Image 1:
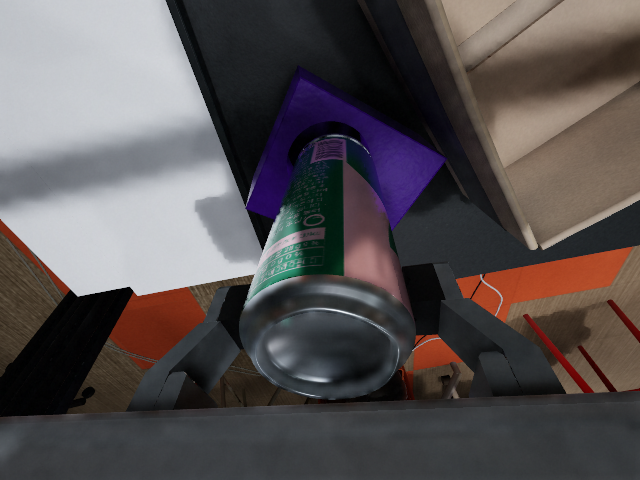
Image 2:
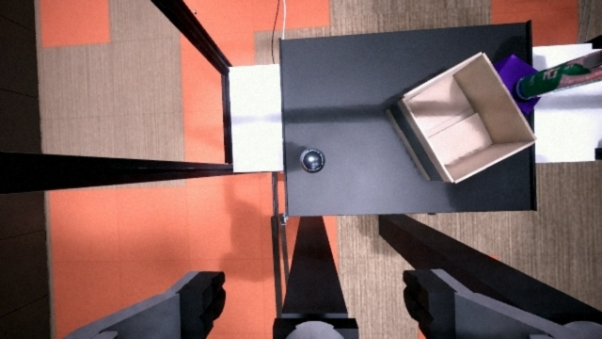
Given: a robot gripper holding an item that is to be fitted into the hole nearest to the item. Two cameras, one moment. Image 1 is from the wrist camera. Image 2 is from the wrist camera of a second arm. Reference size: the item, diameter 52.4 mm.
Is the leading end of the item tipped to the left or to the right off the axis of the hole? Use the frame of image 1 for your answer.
Right
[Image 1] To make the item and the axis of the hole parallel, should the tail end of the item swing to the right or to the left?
Right
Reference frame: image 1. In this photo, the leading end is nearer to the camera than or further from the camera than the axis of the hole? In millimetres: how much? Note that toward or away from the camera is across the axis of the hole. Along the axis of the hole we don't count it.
Further, 4.4 mm
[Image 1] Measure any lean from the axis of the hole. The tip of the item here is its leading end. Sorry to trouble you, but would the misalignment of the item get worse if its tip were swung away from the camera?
Yes
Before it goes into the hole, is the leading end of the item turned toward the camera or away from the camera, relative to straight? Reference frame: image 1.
away
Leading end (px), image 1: [334, 173]
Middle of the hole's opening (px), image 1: [329, 165]
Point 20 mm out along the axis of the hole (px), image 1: [332, 178]
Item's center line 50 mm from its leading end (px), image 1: [332, 212]
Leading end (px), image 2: [526, 88]
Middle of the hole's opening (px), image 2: [524, 90]
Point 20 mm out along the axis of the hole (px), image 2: [535, 87]
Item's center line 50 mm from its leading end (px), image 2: [558, 78]
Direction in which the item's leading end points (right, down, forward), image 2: [-0.09, -0.05, 0.99]
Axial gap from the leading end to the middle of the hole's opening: 5.5 mm
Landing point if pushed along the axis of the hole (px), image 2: [523, 89]
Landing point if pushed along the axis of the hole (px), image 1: [333, 170]
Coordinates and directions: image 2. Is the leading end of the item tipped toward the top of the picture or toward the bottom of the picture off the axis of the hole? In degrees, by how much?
Up, 5 deg
